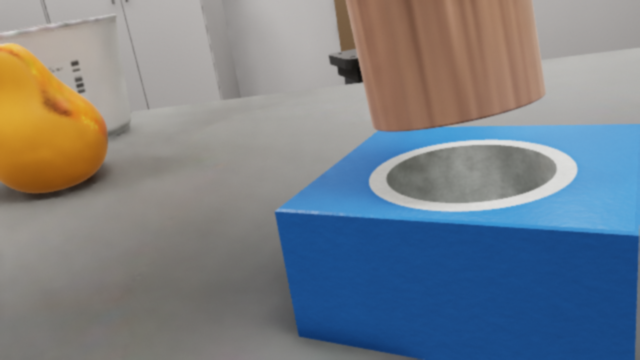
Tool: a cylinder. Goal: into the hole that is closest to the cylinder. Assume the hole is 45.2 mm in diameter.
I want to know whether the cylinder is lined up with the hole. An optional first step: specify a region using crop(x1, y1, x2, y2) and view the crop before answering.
crop(330, 0, 640, 310)
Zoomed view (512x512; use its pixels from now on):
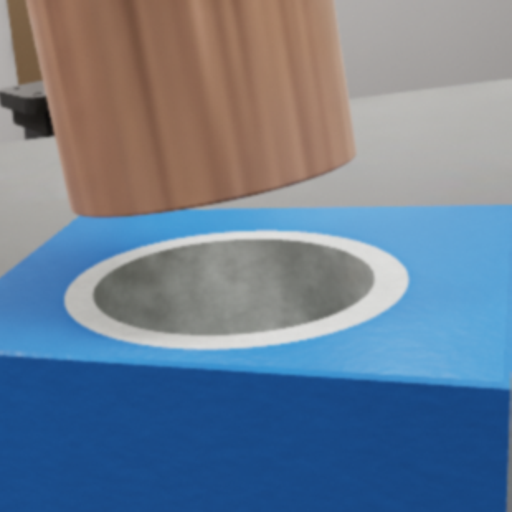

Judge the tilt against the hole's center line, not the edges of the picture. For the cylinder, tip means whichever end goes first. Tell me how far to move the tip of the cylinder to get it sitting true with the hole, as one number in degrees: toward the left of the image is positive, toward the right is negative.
6°

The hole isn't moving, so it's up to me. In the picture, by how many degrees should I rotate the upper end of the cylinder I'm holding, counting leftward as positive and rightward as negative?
-6°

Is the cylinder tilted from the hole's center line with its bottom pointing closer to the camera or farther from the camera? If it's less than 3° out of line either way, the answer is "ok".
Closer

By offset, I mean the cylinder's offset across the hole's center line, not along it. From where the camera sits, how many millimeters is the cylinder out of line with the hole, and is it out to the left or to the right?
2 mm, to the left

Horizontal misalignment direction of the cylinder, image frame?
left

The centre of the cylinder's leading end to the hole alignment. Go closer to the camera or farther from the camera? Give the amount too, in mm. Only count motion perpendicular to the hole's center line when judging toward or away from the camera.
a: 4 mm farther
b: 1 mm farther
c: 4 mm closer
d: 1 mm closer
a

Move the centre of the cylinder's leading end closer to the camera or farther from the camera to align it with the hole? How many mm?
Farther, 4 mm
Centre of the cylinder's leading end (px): (208, 181)
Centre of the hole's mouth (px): (228, 281)
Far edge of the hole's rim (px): (224, 240)
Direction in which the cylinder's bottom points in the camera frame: [0.23, 0.95, 0.22]
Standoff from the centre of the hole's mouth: 18 mm
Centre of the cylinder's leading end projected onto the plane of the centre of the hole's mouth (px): (216, 290)
